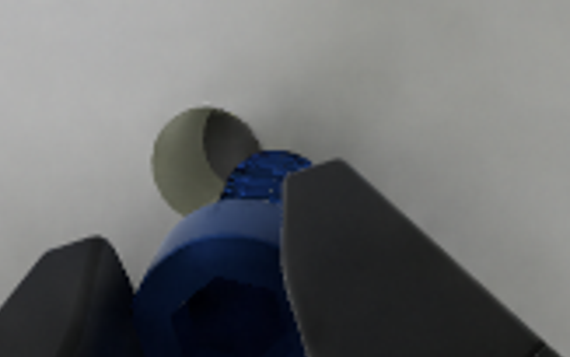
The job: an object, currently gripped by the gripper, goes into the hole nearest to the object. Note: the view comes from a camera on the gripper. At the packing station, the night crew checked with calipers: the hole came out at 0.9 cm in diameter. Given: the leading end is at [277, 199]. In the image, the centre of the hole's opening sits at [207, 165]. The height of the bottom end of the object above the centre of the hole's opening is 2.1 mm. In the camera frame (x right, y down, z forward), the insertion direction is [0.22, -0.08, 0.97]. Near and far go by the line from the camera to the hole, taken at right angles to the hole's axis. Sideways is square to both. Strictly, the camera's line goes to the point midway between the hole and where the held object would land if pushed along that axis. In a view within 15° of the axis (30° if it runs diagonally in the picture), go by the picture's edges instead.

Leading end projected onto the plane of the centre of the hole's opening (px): [284, 195]

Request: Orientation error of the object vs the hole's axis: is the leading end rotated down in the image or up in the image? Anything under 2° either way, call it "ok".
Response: Up

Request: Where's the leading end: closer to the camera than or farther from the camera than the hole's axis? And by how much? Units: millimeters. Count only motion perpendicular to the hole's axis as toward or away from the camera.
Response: Closer, 4.2 mm

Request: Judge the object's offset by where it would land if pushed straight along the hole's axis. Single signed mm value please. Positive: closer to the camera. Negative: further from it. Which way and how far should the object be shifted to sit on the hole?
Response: -4.2

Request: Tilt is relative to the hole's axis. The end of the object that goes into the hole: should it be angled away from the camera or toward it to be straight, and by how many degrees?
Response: Toward the camera, 3°
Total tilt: 11°
